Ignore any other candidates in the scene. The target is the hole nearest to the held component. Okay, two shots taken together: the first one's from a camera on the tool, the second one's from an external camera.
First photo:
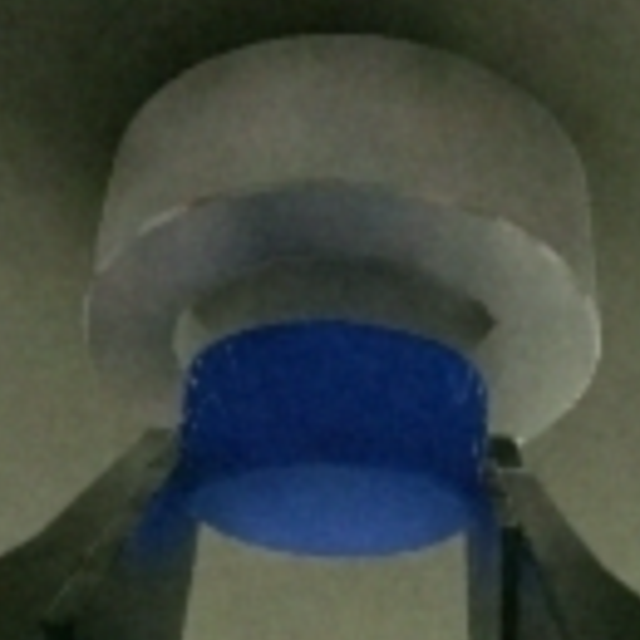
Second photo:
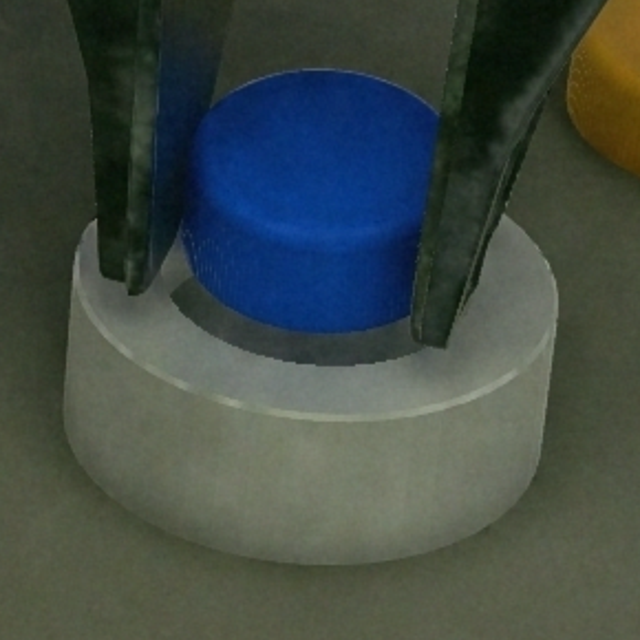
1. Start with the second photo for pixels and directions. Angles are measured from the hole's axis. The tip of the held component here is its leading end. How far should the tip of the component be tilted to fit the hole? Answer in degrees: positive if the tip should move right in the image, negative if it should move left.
-2°
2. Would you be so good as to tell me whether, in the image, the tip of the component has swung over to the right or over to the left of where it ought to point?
It has swung 2° over to the right.
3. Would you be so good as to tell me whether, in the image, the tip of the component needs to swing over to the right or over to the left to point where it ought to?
It needs to swing 2° over to the left.
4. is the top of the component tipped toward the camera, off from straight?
yes
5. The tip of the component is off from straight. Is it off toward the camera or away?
away
